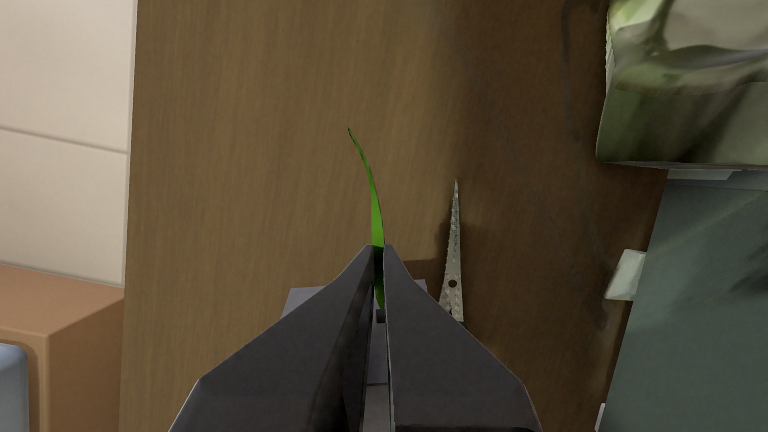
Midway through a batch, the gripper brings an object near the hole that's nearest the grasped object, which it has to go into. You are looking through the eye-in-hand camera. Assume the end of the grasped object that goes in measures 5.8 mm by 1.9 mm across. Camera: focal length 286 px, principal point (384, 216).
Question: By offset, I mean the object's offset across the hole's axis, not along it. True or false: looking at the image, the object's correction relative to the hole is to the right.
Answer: True
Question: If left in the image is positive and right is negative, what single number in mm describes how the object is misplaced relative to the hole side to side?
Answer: +2 mm
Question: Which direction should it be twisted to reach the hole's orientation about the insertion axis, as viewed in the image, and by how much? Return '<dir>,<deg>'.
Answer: counterclockwise,10
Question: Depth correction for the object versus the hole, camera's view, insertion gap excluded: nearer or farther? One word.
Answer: nearer
